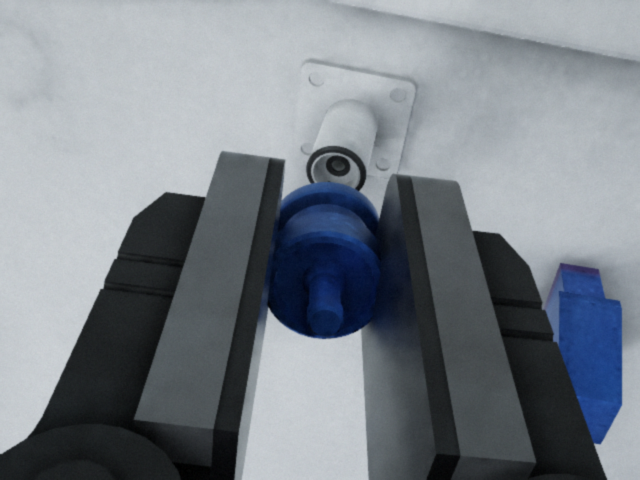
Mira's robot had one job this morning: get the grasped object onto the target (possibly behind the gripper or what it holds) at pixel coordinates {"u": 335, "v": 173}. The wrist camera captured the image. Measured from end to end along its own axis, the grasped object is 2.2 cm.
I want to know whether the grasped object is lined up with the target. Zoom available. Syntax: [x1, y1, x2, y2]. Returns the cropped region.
[80, 120, 440, 480]
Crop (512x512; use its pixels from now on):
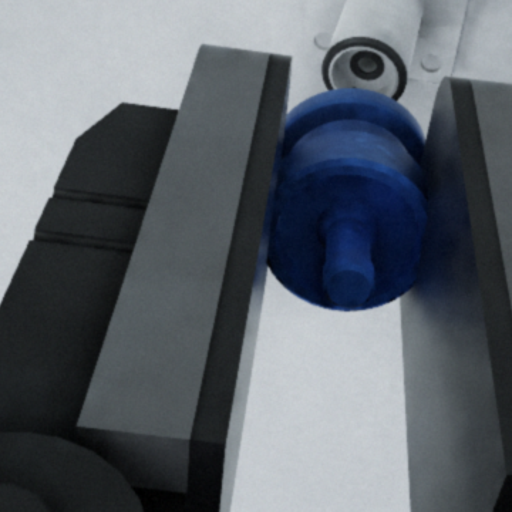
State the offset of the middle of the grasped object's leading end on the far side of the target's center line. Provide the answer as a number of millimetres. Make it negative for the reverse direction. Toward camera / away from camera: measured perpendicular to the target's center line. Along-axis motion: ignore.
2.3
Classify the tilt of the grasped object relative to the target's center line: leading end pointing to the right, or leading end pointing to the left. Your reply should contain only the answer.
Left
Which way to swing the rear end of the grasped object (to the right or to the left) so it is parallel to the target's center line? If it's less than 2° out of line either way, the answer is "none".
Left
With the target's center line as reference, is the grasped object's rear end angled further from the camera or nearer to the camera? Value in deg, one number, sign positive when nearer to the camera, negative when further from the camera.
15
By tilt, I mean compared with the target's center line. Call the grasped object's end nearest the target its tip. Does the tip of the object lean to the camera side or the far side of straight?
It leans to the far side, by 15°.
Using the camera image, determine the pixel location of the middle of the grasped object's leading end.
[347, 159]
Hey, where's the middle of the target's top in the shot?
[363, 76]
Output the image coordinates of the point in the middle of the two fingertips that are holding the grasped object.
[349, 218]
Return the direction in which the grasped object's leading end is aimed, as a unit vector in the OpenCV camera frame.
[0.00, -0.42, 0.91]
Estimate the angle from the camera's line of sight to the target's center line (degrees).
33
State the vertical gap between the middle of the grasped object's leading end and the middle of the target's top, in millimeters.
10.2
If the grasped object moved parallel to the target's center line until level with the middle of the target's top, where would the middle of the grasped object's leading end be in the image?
[365, 98]
